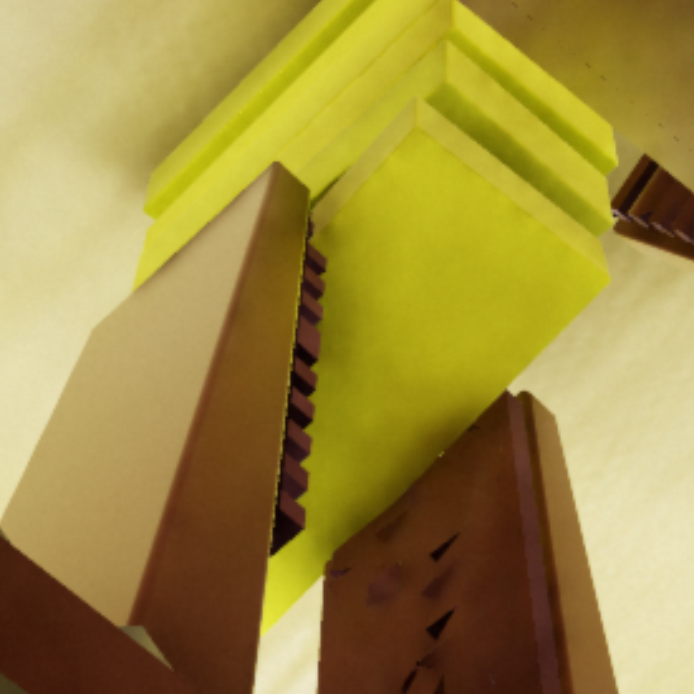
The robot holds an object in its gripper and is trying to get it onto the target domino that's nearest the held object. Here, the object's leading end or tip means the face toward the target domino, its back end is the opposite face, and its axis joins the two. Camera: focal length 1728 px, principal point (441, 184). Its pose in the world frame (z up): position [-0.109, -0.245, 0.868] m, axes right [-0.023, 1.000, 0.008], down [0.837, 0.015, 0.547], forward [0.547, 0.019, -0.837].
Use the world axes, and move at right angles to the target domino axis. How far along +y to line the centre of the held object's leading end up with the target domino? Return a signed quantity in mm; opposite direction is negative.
0.8
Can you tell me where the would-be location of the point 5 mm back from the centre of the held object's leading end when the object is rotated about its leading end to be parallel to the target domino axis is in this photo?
(330, 398)
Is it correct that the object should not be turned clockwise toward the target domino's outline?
No
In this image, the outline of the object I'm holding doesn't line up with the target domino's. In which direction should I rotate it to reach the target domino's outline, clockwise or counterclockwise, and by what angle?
Clockwise, 4°.
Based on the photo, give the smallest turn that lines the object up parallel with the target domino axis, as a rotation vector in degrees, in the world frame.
[1, 10, 0]
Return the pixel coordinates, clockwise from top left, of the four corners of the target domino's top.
(88, 392), (444, 77), (618, 226), (261, 510)
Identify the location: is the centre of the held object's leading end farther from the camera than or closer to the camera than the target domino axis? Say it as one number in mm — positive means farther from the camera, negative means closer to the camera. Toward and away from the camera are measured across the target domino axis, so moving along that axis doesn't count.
0.2
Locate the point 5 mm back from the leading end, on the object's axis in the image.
(330, 389)
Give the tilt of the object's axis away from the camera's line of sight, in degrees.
29
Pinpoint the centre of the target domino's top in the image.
(345, 312)
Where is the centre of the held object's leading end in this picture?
(332, 359)
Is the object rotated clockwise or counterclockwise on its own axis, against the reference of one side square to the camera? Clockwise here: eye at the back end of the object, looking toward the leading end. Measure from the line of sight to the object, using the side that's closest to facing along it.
clockwise
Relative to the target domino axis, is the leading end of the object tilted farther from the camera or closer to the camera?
farther
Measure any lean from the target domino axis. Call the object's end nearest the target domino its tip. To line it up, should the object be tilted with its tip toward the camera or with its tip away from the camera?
Tilt it 10° with its tip toward the camera.
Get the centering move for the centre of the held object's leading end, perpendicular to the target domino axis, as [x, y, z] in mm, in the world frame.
[-0.1, 0.8, 0.0]
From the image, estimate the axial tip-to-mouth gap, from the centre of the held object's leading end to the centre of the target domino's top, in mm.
6.3
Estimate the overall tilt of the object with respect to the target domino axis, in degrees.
10
